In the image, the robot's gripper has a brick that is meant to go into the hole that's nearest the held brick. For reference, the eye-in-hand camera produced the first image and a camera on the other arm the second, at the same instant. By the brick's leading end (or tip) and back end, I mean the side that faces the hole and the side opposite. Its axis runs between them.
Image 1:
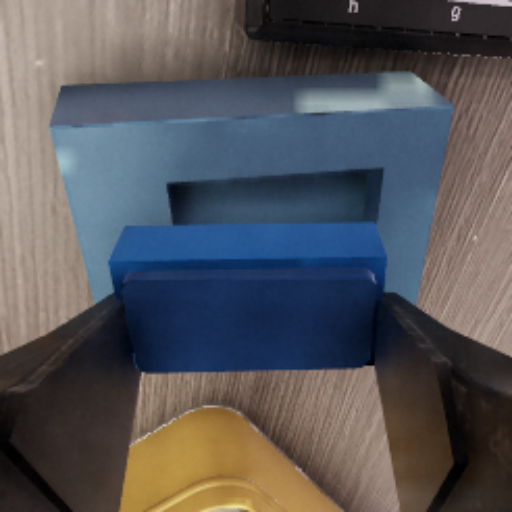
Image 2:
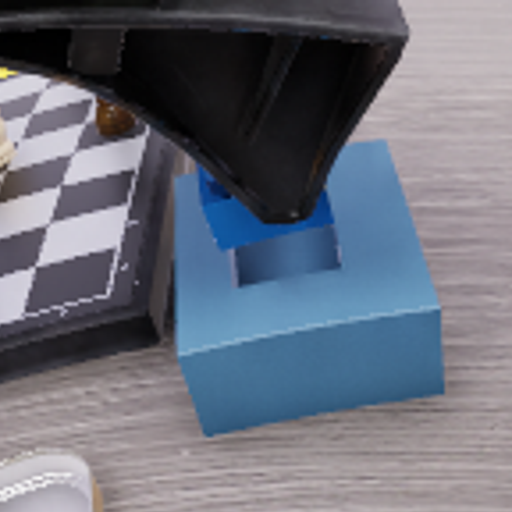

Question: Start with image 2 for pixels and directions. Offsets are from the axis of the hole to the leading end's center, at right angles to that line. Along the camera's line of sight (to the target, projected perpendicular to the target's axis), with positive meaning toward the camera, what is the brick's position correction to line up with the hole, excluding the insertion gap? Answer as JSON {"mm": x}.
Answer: {"mm": -13}
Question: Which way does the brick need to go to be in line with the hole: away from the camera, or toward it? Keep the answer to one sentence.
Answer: It needs to go away from the camera.
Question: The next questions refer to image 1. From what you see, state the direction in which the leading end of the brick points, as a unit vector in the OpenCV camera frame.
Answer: [-0.04, -0.59, 0.80]
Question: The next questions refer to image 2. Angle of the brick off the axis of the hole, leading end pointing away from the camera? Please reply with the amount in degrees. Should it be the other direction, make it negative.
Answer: 10
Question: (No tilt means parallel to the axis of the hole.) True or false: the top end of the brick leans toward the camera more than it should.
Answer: True
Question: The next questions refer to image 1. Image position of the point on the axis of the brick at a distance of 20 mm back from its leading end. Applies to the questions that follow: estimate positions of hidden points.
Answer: (251, 319)
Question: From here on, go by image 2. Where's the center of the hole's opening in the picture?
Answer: (279, 224)
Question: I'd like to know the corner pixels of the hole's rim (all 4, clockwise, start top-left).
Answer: (224, 189), (322, 170), (343, 267), (231, 288)
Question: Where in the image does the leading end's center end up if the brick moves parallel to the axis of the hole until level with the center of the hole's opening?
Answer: (280, 244)
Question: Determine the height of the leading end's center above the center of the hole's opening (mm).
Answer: 29 mm
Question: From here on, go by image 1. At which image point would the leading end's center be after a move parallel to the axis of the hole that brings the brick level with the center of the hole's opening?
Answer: (238, 227)
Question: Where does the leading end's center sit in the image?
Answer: (253, 278)
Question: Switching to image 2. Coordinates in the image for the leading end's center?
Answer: (265, 171)
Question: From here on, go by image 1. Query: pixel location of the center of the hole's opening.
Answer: (279, 226)
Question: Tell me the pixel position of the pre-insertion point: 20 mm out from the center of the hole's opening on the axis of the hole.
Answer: (292, 259)
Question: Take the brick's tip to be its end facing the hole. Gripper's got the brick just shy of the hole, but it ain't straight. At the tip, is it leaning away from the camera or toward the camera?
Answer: Away
